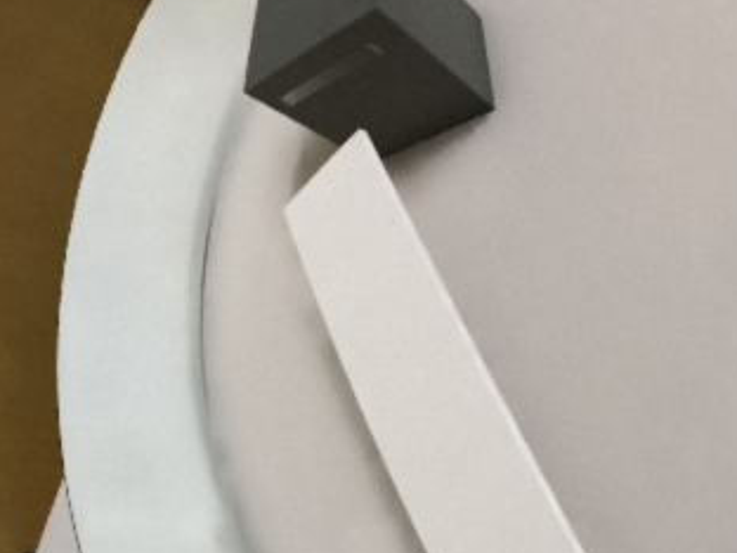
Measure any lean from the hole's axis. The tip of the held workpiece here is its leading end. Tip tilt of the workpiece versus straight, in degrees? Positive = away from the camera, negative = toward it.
+11°
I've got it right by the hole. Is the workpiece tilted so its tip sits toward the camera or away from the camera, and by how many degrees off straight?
Tip away from the camera, 11°
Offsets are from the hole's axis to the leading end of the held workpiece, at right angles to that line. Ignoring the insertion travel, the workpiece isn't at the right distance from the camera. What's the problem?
It's too close to the camera.
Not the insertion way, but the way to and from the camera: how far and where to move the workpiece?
2.6 mm farther from the camera
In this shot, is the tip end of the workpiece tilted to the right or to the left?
It's tilted to the left.
